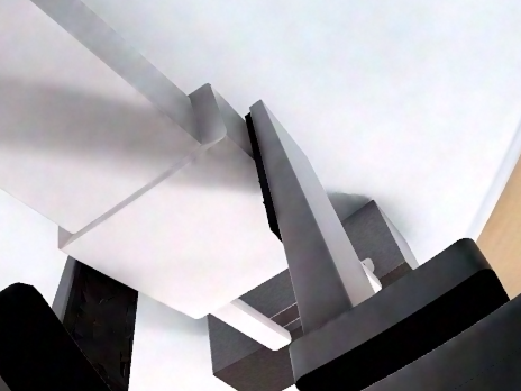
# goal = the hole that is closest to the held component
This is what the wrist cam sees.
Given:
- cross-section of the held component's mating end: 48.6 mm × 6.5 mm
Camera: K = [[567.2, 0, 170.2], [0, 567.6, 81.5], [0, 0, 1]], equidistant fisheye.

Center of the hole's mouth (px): (312, 301)
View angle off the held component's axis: 33 deg
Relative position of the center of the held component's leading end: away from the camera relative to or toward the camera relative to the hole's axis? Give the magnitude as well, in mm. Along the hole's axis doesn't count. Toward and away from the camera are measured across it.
Toward, 11.7 mm
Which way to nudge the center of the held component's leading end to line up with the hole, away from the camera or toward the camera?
Away
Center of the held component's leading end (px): (325, 316)
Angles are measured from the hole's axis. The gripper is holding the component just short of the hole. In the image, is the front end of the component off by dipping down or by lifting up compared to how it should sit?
up
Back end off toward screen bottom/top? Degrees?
Toward screen bottom, 4°
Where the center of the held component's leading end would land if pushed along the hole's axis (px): (326, 317)
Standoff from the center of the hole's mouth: 1.4 mm
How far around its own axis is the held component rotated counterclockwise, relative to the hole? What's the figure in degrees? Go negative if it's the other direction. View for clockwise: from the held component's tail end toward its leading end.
0
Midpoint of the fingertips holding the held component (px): (188, 197)
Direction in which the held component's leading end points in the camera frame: [0.63, 0.59, 0.50]
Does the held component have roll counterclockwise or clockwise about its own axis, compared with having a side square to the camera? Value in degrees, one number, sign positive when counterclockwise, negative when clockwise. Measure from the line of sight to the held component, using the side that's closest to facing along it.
-28
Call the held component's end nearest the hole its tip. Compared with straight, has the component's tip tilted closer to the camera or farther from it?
Farther from the camera.
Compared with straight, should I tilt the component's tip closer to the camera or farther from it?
Closer to the camera.
